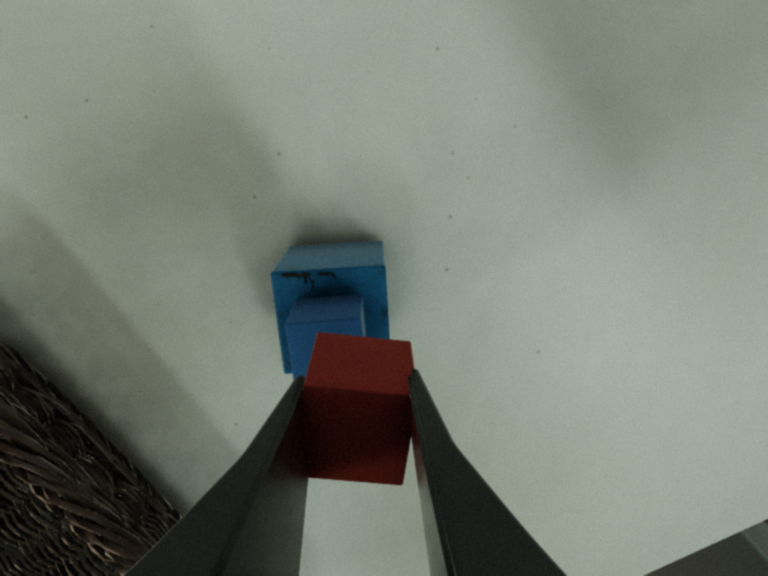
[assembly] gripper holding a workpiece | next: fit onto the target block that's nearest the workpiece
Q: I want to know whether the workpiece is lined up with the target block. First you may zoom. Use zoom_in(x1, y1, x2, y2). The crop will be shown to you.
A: zoom_in(220, 170, 540, 490)
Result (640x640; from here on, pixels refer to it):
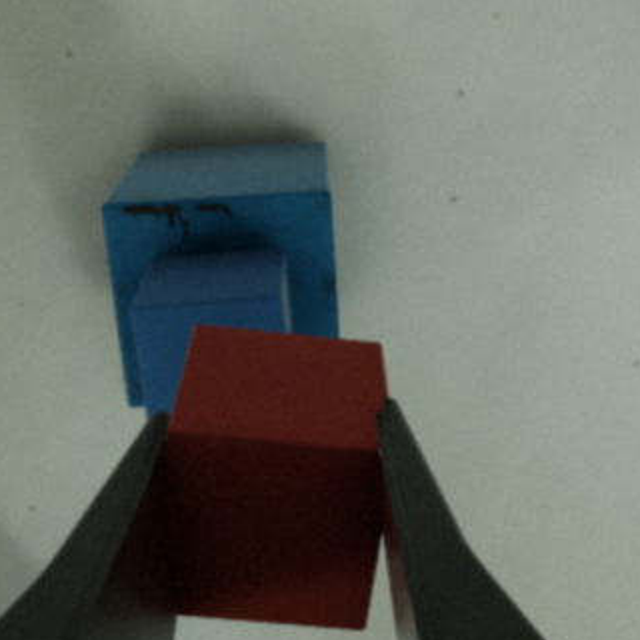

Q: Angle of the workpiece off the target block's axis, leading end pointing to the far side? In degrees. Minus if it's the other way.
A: -4

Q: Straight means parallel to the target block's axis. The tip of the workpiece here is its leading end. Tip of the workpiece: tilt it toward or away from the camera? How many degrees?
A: Away, 4°

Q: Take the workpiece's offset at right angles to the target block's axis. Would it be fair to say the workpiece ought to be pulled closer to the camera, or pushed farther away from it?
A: pushed

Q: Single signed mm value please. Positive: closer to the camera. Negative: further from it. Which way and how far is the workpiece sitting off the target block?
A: 13.2

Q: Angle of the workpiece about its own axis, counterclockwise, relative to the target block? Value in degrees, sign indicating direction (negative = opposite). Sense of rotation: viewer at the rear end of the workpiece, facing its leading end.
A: -11

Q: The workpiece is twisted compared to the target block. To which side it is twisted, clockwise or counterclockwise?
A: Clockwise

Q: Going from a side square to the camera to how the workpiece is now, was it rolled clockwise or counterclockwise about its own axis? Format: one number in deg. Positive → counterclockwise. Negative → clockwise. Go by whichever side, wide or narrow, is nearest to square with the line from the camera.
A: -3

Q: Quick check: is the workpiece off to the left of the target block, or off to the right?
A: It's off to the right.

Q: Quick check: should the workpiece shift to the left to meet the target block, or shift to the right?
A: It should shift to the left.

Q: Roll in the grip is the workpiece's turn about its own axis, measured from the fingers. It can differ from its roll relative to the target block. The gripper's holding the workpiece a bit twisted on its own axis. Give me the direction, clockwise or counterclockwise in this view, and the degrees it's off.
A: Clockwise, 10°

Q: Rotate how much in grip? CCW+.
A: +10°

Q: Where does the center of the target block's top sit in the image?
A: (213, 371)

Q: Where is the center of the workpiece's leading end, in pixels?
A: (278, 414)

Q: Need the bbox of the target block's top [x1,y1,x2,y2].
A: [128, 295, 295, 443]

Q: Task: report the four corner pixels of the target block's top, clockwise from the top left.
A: (128, 307), (281, 295), (295, 432), (148, 443)

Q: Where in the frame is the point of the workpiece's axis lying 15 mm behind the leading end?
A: (275, 472)

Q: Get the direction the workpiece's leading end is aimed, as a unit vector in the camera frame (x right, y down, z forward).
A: [-0.01, -0.38, 0.93]

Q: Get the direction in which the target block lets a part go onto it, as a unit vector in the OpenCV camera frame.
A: [-0.01, -0.31, 0.95]

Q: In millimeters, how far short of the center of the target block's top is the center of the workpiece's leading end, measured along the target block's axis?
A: 37.5 mm

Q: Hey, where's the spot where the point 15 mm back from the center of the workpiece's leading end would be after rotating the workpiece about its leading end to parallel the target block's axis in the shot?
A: (275, 465)

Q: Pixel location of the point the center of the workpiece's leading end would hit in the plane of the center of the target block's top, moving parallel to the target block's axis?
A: (285, 319)

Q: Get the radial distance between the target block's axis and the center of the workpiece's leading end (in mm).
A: 18.0
